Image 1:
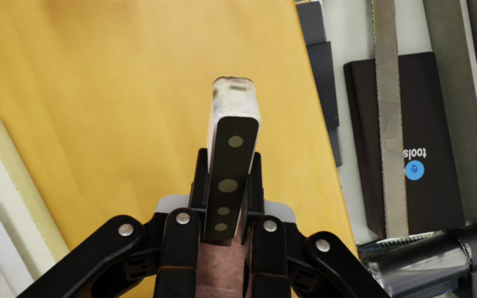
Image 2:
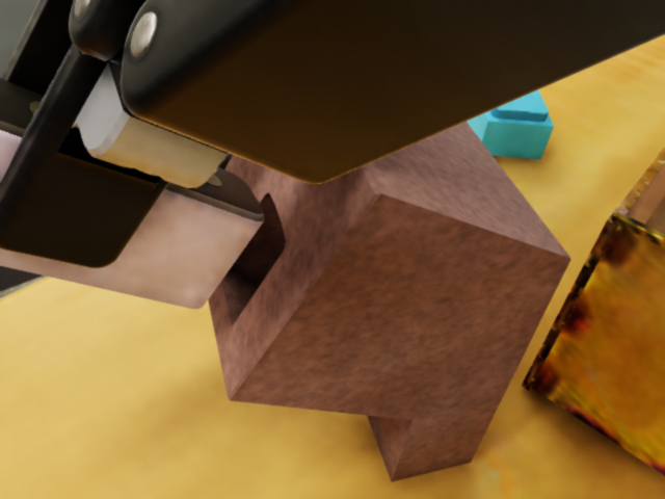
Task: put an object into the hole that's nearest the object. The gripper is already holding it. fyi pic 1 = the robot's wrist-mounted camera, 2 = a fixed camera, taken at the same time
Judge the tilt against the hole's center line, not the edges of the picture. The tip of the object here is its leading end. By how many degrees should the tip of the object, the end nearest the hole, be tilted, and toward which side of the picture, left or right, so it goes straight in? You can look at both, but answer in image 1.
4° to the left
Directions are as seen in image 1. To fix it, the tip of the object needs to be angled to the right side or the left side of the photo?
It needs to be angled to the left side.
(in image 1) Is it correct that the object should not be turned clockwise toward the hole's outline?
No
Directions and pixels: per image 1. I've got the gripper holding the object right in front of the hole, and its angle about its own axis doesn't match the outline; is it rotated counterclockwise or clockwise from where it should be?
It's rotated 7° counterclockwise from where it should be.
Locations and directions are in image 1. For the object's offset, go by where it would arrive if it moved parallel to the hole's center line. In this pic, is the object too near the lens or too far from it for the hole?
Too near
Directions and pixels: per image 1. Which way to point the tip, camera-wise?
Toward the camera.
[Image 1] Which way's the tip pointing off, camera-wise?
Away from the camera.
